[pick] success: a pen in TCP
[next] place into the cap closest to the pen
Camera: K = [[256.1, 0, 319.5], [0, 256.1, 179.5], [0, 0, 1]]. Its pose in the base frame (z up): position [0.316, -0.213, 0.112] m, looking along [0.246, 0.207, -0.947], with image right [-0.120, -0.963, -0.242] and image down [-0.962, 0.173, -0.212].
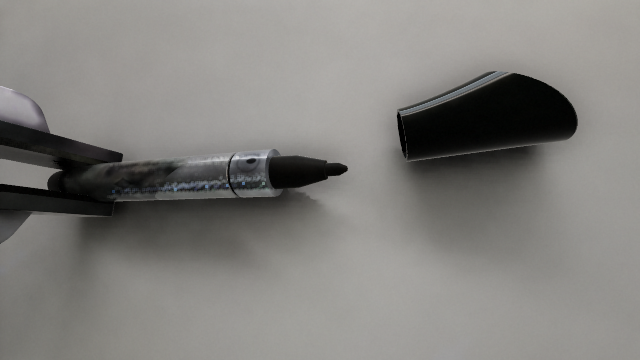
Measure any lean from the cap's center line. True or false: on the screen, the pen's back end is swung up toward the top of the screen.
True
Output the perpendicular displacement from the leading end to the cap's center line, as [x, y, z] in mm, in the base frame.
[6.9, 0.0, 0.3]
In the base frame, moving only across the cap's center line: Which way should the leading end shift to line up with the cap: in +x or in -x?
+x
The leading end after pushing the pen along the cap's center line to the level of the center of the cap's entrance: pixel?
(406, 157)
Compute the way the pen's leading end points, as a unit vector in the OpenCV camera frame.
[0.97, -0.05, -0.25]
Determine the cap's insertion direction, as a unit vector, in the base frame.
[-0.01, -1.00, 0.02]
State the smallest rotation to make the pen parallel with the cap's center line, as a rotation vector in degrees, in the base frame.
[0, 0, 7]
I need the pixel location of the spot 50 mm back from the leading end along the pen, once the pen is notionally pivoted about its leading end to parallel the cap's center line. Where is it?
(206, 194)
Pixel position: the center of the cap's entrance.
(401, 135)
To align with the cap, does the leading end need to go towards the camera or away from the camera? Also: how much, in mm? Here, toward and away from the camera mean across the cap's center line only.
Hard to tell from this view: probably between 0.0 mm and 11.0 mm away. I'd look again from closer, or from another side.
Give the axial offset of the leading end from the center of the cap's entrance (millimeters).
17.2 mm
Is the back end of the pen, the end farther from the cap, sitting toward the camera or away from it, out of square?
Away from it
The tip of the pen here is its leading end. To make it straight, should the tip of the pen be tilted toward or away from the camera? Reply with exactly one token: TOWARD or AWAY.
AWAY
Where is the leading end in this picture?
(348, 168)
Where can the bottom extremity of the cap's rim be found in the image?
(405, 158)
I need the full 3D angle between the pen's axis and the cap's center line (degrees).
7°
